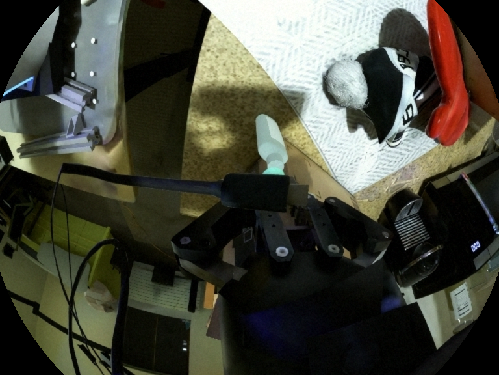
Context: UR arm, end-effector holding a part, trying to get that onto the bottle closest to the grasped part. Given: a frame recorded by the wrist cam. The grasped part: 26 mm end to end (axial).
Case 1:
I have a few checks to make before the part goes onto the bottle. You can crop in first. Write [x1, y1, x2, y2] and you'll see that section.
[220, 120, 320, 220]
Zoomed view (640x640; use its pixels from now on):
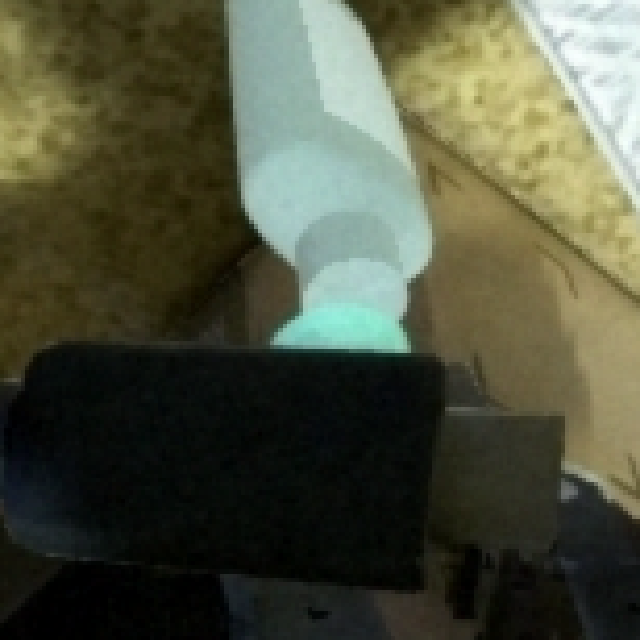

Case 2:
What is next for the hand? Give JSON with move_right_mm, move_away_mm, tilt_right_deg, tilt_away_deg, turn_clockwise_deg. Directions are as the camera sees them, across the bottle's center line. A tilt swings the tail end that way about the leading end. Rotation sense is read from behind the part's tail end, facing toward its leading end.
{"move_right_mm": 4.3, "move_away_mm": 0.1, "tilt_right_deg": 0, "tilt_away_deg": -1, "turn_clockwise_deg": 0}
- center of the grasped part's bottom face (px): (338, 358)
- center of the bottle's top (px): (355, 301)
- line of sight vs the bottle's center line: 41 deg
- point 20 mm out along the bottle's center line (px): (371, 386)
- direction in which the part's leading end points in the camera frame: [-0.02, -0.73, 0.68]
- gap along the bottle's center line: 12.7 mm
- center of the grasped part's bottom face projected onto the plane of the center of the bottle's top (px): (329, 305)
